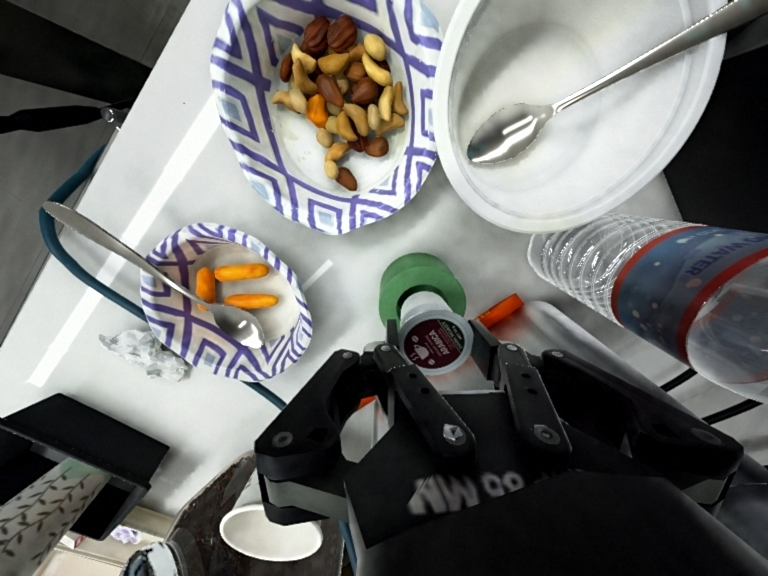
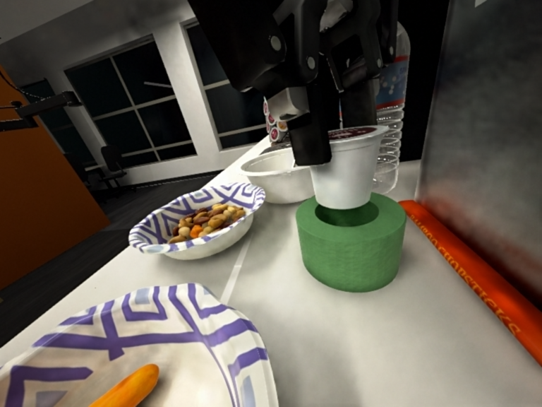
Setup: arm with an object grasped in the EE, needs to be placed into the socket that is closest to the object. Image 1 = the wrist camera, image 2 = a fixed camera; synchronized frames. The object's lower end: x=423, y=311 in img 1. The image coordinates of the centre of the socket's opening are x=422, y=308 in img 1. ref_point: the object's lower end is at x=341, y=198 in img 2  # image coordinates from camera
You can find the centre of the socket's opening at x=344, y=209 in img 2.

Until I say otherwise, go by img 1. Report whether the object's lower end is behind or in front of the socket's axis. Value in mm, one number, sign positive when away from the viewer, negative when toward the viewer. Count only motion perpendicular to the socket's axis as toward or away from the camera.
-2.2

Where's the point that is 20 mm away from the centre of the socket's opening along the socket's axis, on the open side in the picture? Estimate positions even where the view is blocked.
x=425, y=320

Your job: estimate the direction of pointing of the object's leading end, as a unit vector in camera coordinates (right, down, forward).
[0.00, -0.39, 0.92]

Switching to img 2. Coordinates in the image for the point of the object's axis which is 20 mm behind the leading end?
x=341, y=171

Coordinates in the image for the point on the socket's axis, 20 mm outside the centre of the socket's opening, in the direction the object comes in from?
x=344, y=184

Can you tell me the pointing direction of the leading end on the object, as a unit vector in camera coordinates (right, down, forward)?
[0.19, 0.89, 0.42]

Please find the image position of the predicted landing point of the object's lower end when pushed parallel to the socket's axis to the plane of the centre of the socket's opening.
x=341, y=209

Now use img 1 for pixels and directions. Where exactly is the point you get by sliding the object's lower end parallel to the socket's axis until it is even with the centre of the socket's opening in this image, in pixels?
x=422, y=306

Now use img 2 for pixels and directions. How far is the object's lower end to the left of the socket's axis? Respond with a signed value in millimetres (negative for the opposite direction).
2.0

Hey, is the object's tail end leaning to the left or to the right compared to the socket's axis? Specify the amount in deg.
0°
